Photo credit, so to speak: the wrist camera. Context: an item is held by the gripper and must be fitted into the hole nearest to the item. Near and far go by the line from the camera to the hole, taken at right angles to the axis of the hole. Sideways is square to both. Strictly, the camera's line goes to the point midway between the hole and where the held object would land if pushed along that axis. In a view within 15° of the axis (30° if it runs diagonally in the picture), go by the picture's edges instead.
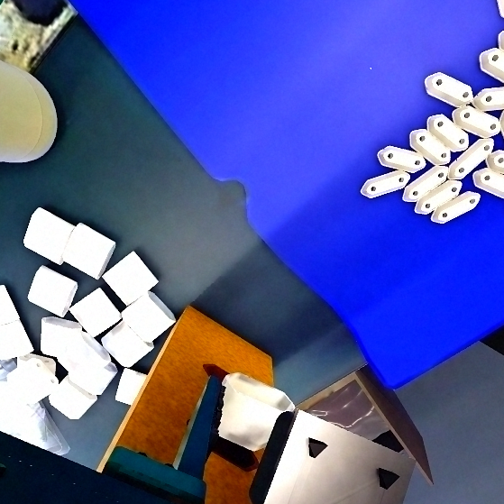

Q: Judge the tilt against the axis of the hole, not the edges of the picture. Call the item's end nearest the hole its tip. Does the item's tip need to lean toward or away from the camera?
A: It needs to lean toward the camera.
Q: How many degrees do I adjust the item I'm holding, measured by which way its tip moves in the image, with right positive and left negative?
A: -4°
